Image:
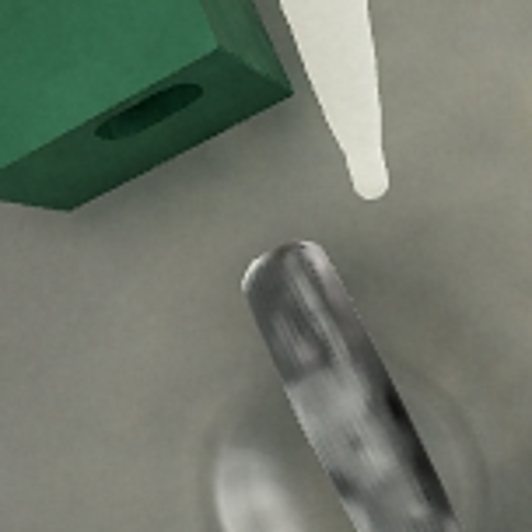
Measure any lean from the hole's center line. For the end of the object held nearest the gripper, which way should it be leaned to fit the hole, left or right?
left
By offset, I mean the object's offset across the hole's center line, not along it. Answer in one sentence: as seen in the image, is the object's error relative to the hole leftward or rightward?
Its error is rightward.
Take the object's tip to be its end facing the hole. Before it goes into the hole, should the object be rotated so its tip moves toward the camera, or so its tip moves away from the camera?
It should be rotated so its tip moves toward the camera.
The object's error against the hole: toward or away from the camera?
Away
